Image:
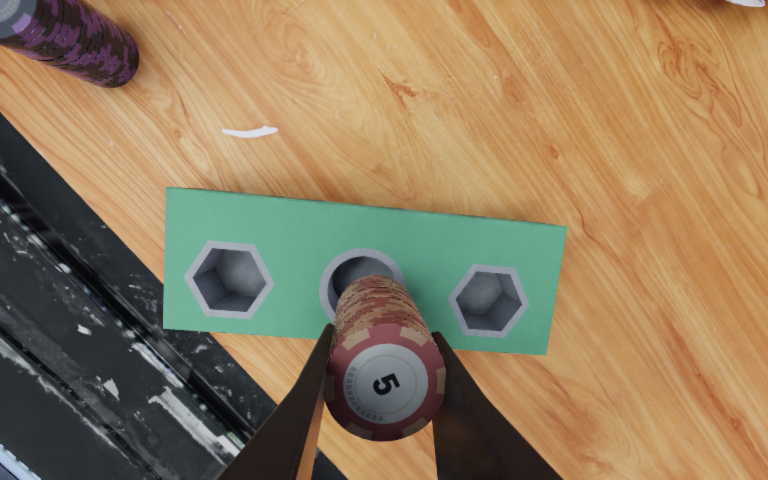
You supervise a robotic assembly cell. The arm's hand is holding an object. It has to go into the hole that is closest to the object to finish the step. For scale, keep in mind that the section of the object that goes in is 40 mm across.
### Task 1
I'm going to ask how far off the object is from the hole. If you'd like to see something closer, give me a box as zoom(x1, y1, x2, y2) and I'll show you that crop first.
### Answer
zoom(260, 200, 450, 390)
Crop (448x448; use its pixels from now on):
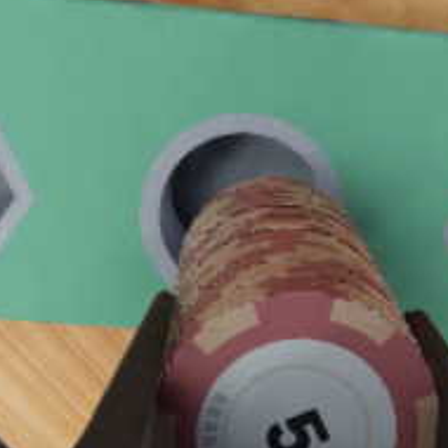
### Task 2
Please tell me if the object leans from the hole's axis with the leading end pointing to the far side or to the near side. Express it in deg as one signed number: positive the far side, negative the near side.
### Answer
0
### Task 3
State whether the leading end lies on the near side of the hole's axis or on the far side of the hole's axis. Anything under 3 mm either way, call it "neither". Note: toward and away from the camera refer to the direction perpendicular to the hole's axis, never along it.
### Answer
Far side
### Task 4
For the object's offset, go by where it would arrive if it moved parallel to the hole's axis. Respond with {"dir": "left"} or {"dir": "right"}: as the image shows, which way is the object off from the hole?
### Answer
{"dir": "right"}
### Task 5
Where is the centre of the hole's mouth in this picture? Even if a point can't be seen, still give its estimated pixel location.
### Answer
(242, 215)
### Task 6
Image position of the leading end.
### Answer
(272, 266)
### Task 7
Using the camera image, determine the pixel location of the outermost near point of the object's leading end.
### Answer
(268, 176)
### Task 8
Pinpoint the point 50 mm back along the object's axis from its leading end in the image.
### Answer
(288, 376)
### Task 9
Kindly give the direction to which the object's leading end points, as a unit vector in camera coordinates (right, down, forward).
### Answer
[-0.07, -0.12, 0.99]
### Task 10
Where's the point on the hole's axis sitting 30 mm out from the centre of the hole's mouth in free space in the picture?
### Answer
(241, 256)
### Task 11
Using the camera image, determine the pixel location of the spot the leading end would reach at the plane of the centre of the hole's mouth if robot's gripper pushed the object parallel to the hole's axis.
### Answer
(269, 235)
